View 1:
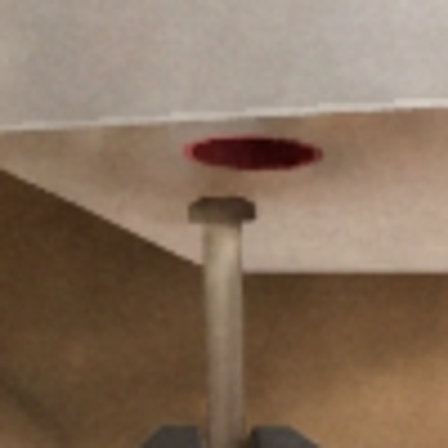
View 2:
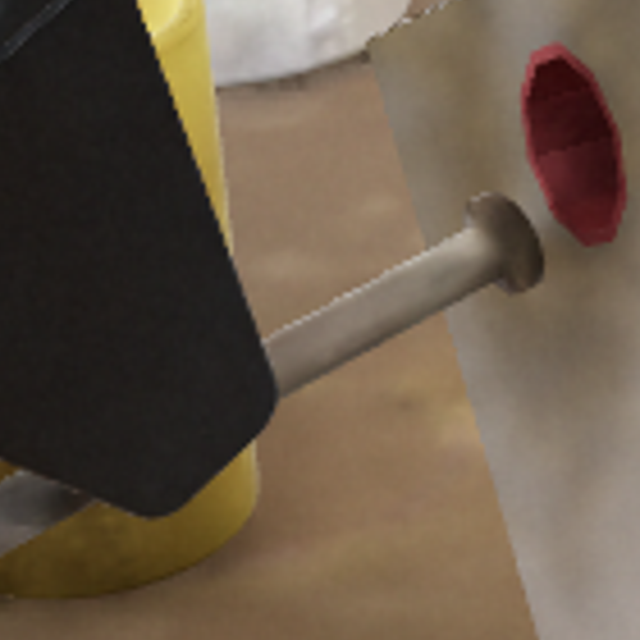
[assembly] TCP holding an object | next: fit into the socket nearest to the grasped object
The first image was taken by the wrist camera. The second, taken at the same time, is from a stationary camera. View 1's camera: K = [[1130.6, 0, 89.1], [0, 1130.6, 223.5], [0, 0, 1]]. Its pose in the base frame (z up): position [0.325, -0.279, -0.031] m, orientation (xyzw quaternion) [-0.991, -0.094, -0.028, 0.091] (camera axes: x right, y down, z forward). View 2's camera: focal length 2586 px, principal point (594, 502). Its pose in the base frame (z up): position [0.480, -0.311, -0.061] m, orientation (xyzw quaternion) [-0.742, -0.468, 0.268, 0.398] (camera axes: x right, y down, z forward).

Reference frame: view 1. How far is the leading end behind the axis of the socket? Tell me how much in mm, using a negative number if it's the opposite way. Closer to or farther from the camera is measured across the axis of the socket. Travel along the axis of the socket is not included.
6
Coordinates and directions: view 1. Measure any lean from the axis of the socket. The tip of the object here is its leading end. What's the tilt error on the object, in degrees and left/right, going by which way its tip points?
3° left
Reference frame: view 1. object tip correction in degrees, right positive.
3
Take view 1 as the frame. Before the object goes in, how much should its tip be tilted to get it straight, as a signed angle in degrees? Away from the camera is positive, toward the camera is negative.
+11°
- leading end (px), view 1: (222, 197)
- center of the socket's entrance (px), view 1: (251, 153)
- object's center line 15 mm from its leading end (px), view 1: (224, 352)
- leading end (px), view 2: (523, 232)
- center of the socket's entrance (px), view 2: (572, 146)
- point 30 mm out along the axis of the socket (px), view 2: (134, 268)
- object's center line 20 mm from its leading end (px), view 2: (265, 373)
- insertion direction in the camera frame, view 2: [0.85, -0.30, 0.43]
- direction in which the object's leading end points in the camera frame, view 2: [0.79, -0.48, 0.39]
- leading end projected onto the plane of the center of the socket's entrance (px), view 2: (562, 220)
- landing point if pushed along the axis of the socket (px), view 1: (223, 167)
